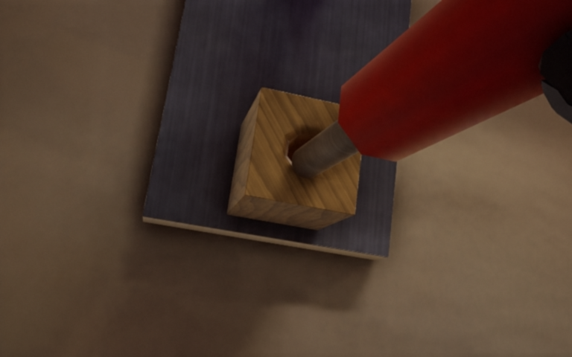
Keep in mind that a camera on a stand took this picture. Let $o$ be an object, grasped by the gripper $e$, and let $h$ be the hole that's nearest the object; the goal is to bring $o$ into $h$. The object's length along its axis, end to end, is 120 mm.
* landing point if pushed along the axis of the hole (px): (305, 163)
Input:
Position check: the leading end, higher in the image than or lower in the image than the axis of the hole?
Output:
lower
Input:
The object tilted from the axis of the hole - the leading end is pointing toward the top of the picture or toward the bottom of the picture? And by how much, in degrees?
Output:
0°
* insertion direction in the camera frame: [-0.23, 0.21, 0.95]
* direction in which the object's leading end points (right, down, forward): [-0.33, 0.21, 0.92]
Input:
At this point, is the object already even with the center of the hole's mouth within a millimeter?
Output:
yes
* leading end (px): (306, 163)
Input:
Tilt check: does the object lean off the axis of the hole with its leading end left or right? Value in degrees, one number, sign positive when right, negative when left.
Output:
-6
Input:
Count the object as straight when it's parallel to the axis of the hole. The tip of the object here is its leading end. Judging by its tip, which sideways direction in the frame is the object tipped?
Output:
Left
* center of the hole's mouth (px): (308, 150)
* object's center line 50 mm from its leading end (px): (405, 98)
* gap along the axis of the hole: 1.0 mm
